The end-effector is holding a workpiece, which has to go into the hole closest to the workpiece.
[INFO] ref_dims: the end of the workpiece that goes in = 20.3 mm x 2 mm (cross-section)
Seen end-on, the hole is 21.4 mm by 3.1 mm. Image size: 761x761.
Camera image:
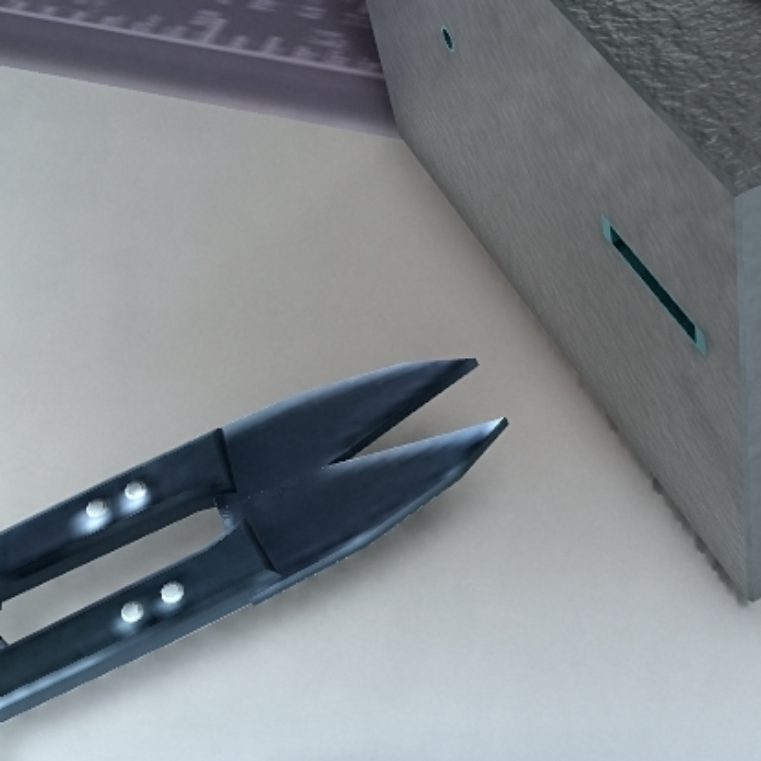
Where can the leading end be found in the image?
(492,390)

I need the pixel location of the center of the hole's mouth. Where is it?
(651,282)

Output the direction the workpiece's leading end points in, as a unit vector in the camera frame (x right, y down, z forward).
[0.89, -0.45, 0.11]

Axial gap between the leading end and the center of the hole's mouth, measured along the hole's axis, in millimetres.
22.3 mm

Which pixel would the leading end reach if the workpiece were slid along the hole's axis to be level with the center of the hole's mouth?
(648,321)

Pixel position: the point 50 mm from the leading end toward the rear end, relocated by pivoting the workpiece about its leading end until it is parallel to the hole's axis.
(100,565)

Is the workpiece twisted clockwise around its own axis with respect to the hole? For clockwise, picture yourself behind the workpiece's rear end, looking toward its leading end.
Yes

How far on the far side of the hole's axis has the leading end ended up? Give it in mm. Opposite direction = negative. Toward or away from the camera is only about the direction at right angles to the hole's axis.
+7.7

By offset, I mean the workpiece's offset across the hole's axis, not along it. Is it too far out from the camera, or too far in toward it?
Too far out from the camera, 7.7 mm.

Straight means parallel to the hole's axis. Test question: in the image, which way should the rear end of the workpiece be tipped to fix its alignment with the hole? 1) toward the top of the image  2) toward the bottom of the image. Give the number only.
1

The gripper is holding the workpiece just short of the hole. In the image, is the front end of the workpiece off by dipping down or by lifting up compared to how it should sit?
up

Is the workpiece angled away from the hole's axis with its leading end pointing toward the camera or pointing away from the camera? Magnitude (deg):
Toward, 10°

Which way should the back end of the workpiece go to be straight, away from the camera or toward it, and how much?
Toward the camera, 10 degrees.

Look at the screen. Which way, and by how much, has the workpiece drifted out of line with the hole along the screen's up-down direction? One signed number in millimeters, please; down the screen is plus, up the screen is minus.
+4.2 mm

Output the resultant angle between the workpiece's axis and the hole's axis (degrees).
10°
